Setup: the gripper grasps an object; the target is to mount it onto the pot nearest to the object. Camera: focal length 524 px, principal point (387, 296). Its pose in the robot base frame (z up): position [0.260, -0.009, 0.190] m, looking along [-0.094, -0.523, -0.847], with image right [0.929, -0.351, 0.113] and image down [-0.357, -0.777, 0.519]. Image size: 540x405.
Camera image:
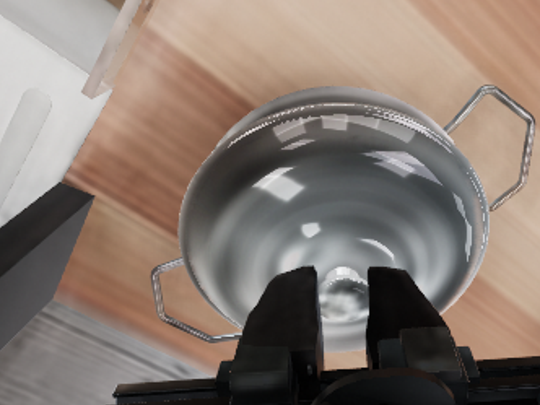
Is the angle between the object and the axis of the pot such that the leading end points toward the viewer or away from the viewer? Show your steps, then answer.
Leading end at (340, 250)
20 mm back along its center line: (344, 295)
If it were straight, that would be at (342, 282)
The difference has a component of 13.7 px away from the viewer
At about 3.14 px/mm, that's 13.7 / 3.14 = 4.4 mm
Its back end leans asin(4.4 / 20) = 13° that way, so its leading end points toward the viewer
Answer: toward
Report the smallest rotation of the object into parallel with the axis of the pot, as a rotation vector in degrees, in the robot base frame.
[-12, 3, 0]
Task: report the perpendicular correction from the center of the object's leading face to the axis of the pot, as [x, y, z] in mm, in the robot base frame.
[-0.6, -3.8, 0.0]
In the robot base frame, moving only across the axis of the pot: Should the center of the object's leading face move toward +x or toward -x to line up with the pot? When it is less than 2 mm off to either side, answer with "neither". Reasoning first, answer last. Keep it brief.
Move to the right ≈ 0.7 mm, along [0.95, -0.32, 0.00]
Move away from the viewer ≈ 3.8 mm, along [-0.32, -0.95, 0.00]
x: 0.7 × 0.95 + 3.8 × -0.32 = -0.6 mm
Answer: neither
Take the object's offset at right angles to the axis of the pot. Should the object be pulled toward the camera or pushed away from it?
pushed
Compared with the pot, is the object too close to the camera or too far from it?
Too close
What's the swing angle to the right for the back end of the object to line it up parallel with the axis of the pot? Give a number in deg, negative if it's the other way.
-1
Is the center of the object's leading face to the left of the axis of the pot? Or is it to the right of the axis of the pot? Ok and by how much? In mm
left, 0.7 mm
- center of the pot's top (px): (341, 237)
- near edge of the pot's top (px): (327, 85)
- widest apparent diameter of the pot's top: 288 px
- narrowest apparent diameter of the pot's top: 263 px
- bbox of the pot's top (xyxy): [192, 86, 480, 351]
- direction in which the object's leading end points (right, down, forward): [-0.13, -0.69, 0.71]
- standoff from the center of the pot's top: 16.7 mm
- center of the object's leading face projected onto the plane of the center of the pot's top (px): (338, 227)
